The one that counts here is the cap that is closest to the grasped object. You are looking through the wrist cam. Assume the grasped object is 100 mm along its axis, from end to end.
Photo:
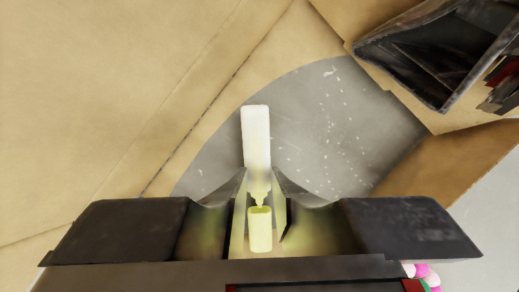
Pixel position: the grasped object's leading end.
(259, 207)
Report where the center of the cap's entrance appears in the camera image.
(259, 209)
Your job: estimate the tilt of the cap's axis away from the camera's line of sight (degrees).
62°
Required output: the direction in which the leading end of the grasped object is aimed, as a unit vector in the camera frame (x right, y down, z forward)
[0.04, 0.94, 0.33]
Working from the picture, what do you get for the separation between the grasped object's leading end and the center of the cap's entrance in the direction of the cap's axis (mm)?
2.0 mm
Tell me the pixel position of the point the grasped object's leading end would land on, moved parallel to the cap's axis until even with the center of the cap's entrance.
(259, 209)
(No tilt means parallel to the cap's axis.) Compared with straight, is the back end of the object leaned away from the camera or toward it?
Toward the camera
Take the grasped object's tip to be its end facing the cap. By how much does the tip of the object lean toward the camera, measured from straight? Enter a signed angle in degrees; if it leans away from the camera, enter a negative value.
-13°
